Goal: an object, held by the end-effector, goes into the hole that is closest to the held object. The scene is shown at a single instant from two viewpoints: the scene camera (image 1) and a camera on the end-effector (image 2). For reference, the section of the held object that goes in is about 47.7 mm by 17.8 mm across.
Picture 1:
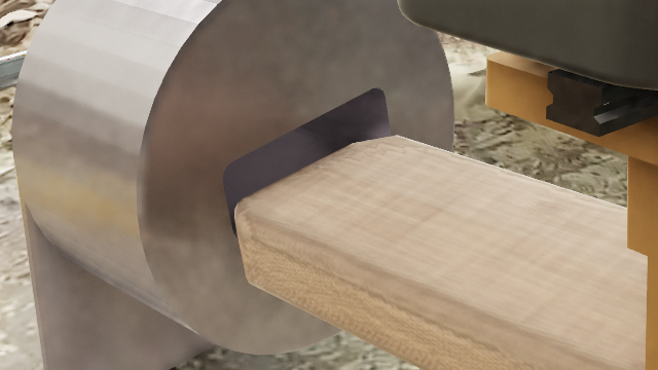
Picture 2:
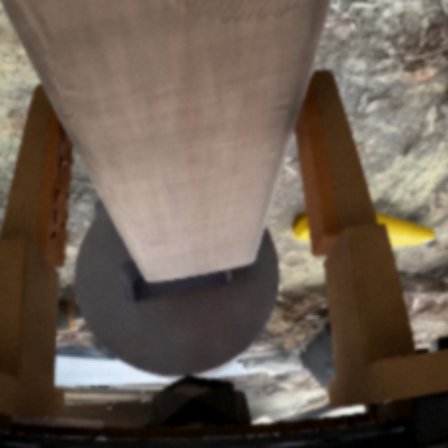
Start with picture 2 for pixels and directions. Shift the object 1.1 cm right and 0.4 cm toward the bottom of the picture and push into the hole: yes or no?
No. That move goes the wrong way. Shift the object 1.1 cm left and 0.4 cm toward the bottom of the picture. Then push it straight in.

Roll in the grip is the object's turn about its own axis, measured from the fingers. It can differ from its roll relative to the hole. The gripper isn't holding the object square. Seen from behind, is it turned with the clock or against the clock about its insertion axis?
It's turned against the clock.

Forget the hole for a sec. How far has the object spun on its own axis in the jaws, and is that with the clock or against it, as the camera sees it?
8 degrees against the clock

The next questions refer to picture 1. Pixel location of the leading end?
[303, 198]

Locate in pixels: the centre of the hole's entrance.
[311, 162]

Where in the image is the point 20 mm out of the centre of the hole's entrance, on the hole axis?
[369, 183]

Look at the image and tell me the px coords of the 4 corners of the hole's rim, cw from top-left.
[218, 168], [382, 83], [395, 156], [236, 245]

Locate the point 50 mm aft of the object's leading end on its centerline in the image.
[462, 260]

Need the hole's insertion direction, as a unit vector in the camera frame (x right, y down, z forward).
[-0.64, -0.24, 0.73]

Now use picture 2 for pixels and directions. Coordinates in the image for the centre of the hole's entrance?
[175, 272]

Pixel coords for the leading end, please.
[198, 258]

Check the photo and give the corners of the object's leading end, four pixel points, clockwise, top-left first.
[151, 250], [238, 234], [245, 266], [156, 282]

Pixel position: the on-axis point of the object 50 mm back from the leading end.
[194, 222]

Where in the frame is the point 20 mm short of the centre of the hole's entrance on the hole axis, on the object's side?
[171, 260]

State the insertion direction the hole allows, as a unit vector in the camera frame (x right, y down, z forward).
[0.05, 0.44, 0.90]

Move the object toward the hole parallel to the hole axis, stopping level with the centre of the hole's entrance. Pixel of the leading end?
[199, 264]

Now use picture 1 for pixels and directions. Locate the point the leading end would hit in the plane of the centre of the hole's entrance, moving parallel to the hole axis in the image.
[275, 187]

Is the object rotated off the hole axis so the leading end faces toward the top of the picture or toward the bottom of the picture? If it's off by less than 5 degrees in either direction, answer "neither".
neither

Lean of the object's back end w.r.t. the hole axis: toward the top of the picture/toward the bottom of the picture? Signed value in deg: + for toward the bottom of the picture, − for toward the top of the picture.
-1
